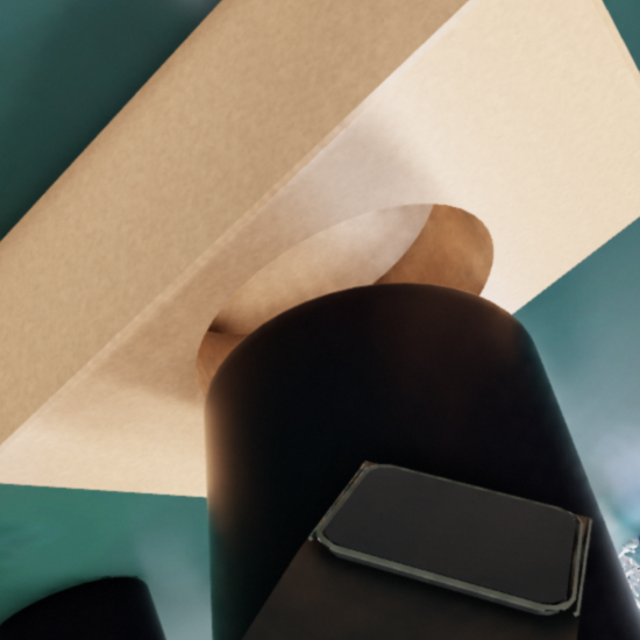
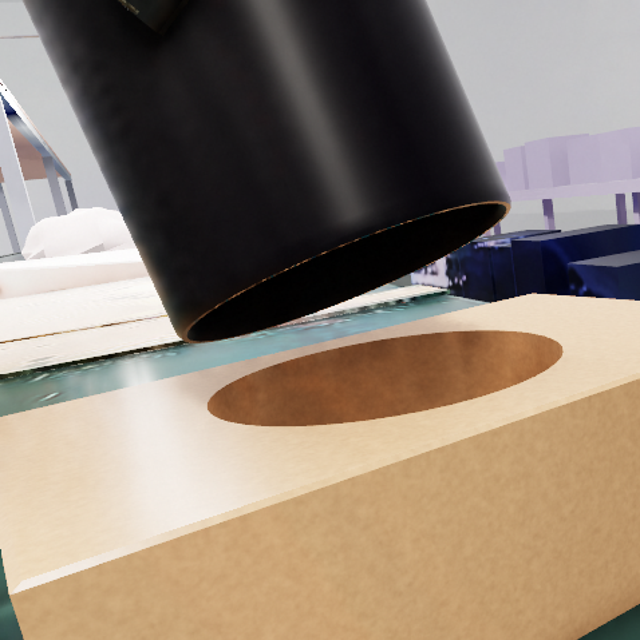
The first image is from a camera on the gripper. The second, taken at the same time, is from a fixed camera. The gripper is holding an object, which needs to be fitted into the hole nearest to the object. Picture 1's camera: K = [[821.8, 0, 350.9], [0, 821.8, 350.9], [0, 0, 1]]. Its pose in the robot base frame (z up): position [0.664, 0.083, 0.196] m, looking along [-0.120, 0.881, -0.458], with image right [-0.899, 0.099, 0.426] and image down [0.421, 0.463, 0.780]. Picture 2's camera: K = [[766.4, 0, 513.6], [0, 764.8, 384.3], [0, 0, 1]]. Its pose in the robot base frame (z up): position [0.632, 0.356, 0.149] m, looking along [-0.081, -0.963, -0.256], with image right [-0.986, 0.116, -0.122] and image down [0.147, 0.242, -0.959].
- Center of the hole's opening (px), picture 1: [351, 323]
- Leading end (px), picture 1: [373, 401]
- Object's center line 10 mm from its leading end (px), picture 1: [383, 447]
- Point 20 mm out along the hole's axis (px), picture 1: [398, 407]
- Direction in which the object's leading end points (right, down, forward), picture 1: [-0.15, -0.75, 0.65]
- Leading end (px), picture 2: [353, 275]
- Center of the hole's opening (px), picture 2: [390, 369]
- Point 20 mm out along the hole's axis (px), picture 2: [371, 258]
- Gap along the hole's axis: 17.3 mm
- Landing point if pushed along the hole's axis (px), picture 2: [370, 370]
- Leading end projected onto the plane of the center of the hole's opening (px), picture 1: [333, 328]

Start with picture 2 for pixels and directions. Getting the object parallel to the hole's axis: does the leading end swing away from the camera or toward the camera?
Away

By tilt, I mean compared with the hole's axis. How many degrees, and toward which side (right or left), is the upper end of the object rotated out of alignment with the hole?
14° to the left

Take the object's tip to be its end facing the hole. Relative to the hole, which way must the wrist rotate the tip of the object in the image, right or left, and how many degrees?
Left, 14 degrees

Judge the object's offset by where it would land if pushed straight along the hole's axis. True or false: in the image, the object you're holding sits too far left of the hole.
True

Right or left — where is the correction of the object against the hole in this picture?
Right
